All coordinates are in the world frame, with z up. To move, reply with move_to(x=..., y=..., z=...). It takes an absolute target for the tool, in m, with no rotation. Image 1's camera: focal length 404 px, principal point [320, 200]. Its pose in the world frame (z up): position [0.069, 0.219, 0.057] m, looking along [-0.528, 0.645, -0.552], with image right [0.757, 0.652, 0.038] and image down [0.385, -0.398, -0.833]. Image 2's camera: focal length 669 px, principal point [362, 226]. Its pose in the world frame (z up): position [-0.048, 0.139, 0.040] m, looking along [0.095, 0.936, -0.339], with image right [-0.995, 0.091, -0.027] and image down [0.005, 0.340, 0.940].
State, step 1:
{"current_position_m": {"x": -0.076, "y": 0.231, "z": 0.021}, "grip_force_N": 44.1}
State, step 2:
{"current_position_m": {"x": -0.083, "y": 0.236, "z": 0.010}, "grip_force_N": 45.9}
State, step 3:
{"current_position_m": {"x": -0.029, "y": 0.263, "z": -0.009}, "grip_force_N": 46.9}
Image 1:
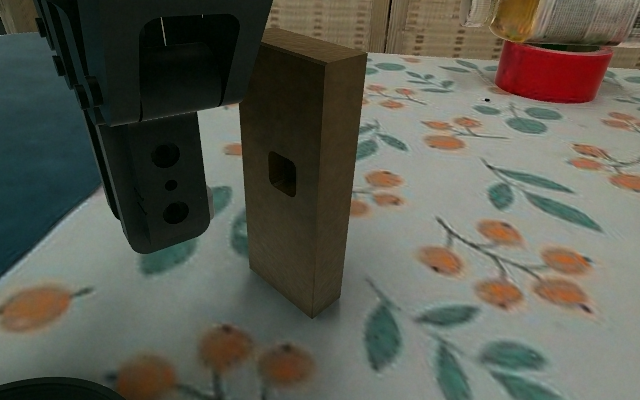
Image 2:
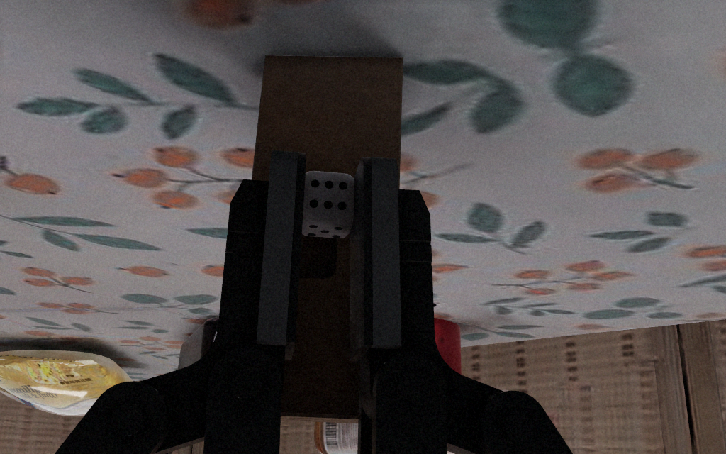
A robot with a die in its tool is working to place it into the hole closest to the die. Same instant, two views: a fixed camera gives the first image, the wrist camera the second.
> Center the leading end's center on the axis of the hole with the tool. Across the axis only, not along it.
move_to(x=-0.023, y=0.263, z=-0.008)
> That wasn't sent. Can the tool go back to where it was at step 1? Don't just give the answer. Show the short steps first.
Now at {"x": -0.029, "y": 0.263, "z": -0.009}
Move by {"x": -0.047, "y": -0.032, "z": 0.030}
x: -0.029 - 0.047 = -0.076
y: 0.263 - 0.032 = 0.231
z: -0.009 + 0.030 = 0.021
Final answer: move_to(x=-0.076, y=0.231, z=0.021)
